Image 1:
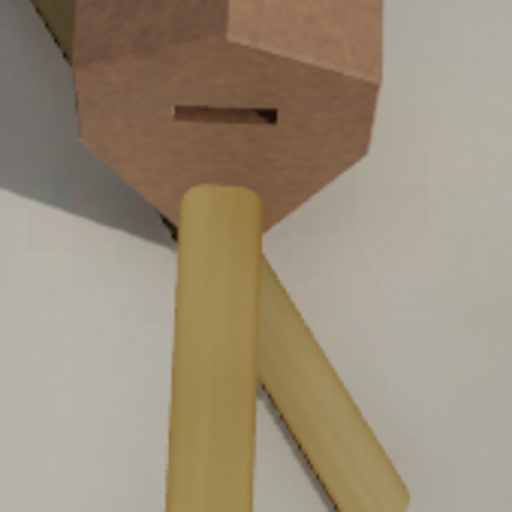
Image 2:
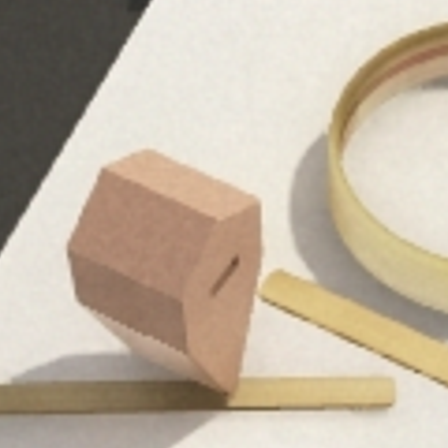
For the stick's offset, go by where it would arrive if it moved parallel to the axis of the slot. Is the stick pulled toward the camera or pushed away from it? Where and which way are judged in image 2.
pulled

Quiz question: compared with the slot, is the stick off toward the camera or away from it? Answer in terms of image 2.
Toward it

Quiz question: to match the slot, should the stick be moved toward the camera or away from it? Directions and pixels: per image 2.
Away from it

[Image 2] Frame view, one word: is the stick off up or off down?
up
